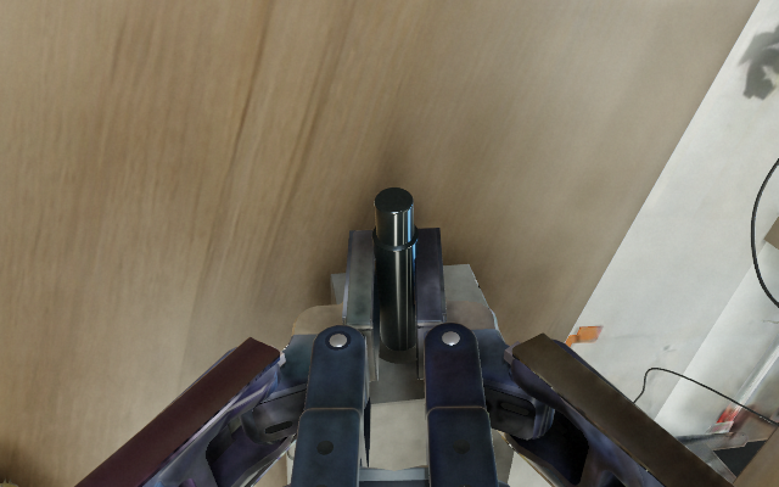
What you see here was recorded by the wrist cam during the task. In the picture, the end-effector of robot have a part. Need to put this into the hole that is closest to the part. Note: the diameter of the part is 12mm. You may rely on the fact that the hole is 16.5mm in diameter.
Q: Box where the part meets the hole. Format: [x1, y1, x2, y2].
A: [260, 160, 500, 400]
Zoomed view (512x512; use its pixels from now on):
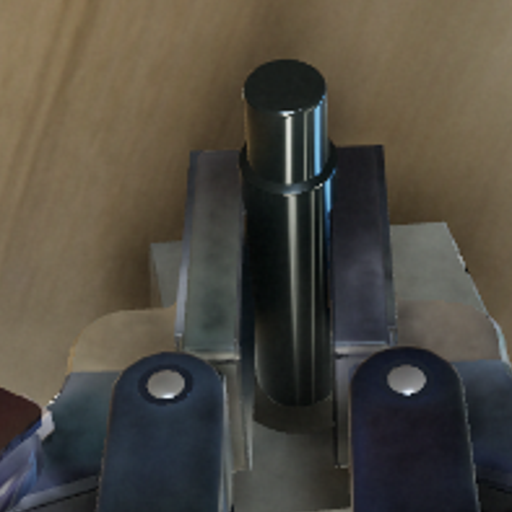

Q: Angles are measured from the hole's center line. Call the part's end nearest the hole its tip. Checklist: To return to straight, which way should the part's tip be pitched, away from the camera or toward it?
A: The tip should be pitched 13° toward the camera.
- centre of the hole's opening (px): (295, 393)
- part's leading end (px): (298, 373)
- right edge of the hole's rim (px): (352, 396)
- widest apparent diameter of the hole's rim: 115 px
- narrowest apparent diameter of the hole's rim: 78 px
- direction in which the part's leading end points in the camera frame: [0.04, 0.68, 0.73]
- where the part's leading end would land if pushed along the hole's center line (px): (297, 391)
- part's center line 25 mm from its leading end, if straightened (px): (307, 231)
